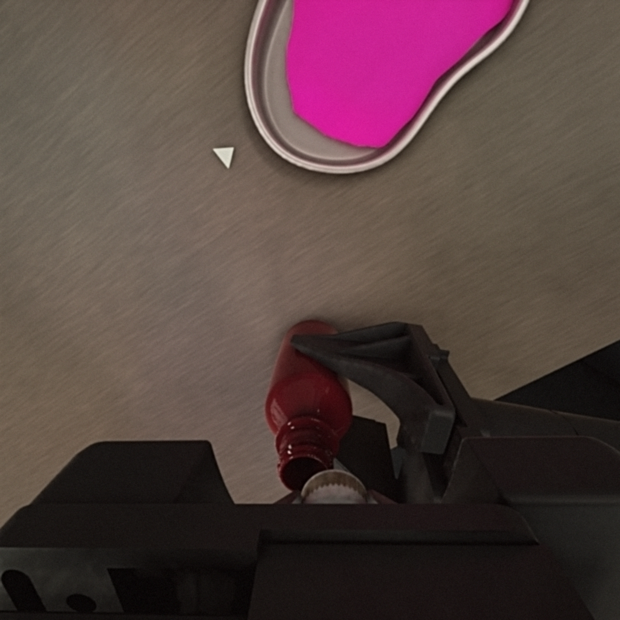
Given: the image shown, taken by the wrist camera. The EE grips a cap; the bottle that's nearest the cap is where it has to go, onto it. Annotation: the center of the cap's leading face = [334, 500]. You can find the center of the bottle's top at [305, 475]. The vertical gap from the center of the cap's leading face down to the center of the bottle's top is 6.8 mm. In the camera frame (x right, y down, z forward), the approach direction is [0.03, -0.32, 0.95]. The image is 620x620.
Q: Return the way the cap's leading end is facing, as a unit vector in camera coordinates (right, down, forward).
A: [0.03, -0.12, 0.99]
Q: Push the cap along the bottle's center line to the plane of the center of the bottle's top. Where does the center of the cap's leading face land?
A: [333, 487]
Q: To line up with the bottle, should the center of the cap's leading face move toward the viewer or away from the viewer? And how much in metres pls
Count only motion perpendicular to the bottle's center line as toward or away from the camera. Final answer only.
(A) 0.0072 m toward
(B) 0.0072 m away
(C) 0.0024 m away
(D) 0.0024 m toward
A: A
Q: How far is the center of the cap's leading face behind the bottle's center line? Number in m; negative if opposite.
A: +0.0072
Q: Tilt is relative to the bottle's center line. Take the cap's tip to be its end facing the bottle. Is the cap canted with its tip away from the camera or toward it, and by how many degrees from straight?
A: Tip away from the camera, 12°
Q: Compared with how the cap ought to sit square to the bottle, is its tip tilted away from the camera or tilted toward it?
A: Away from the camera
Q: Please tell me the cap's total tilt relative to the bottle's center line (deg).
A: 12
